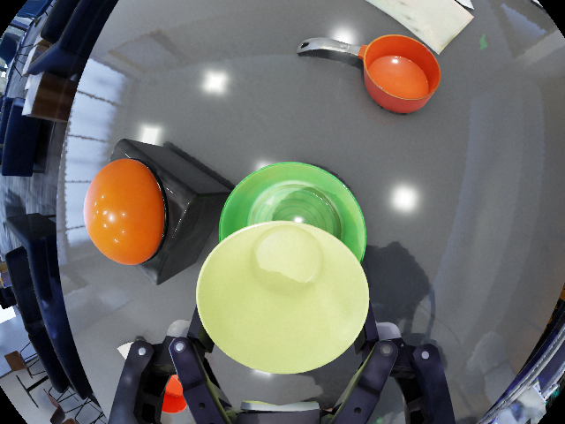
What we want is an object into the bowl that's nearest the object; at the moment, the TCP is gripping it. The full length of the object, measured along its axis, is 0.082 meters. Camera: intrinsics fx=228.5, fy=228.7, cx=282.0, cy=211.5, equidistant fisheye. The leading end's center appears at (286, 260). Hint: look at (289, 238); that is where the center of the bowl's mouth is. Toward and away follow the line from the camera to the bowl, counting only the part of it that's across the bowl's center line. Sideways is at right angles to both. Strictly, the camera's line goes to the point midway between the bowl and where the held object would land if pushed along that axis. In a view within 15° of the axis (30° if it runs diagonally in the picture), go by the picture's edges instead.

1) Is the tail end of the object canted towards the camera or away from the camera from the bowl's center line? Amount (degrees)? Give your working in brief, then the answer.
Leading end at (286, 260)
50 mm back along its center line: (283, 283)
If it were straight, that would be at (273, 285)
The difference has a component of 6.6 px towards the camera
At about 1.58 px/mm, that's 6.6 / 1.58 = 4.2 mm
Its tail end leans asin(4.2 / 50) = 5° that way, so its leading end points away from the camera
Answer: Towards, 5°
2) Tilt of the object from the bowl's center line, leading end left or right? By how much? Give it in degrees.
Left, 5°
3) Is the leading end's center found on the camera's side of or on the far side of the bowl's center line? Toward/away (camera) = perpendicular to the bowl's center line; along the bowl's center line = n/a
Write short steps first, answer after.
Leading end at (286, 260), bowl at (289, 238)
Gap along the axis ≈ 4.0 mm
Pushed straight in, it lands at (287, 258)
Its miss has a component of 18.6 px away from the camera
Scale that way ≈ 1.22 px/mm
Offset = 18.6 / 1.22 = 15.2 mm
Answer: Far side
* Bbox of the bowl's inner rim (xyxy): [220, 163, 364, 305]
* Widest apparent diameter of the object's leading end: 68 px
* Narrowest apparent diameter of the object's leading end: 65 px
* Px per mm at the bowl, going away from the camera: 1.2
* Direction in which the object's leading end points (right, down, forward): [0.04, -0.06, 1.00]
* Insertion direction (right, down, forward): [0.16, -0.09, 0.98]
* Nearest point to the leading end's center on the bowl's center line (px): (289, 240)
